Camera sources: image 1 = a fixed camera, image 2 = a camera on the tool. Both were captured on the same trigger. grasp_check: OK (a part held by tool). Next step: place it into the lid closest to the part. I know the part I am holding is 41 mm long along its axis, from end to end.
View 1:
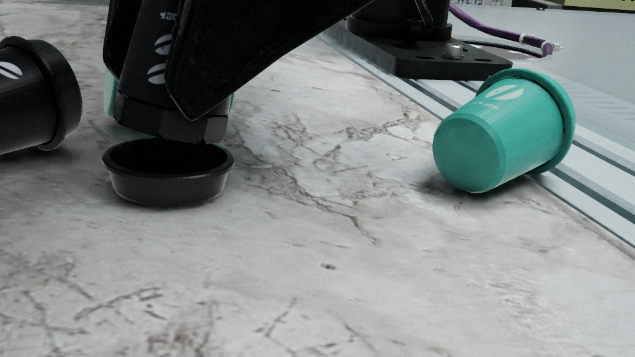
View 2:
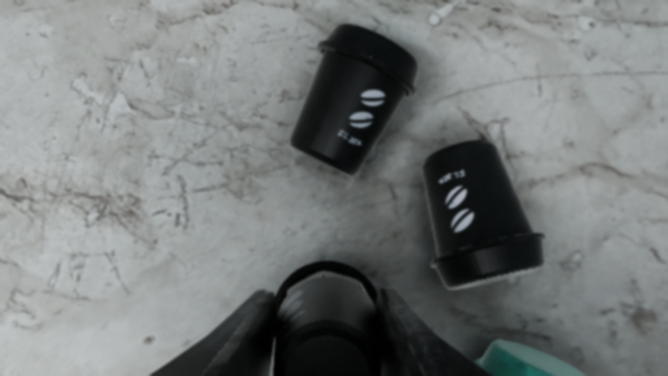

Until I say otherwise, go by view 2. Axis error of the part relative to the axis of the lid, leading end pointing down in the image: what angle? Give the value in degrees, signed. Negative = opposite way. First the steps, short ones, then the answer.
Leading end at [328, 318]
30 mm back along its center line: [327, 357]
If it were straight, that would be at [327, 331]
The difference has a component of 26.5 px down in the image
At about 4.09 px/mm, that's 26.5 / 4.09 = 6.5 mm
Its tail end leans asin(6.5 / 30) = 13° that way, so its leading end points up in the image
Final answer: -13
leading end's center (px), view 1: [167, 128]
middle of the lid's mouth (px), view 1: [169, 155]
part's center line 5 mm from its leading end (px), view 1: [171, 111]
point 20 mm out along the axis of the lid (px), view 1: [170, 85]
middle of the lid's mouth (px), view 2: [327, 317]
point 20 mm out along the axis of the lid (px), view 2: [326, 325]
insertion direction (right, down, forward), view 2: [-0.01, 0.14, 0.99]
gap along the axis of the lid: 7.6 mm
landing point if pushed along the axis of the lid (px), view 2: [328, 315]
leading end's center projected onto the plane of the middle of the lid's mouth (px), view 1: [167, 155]
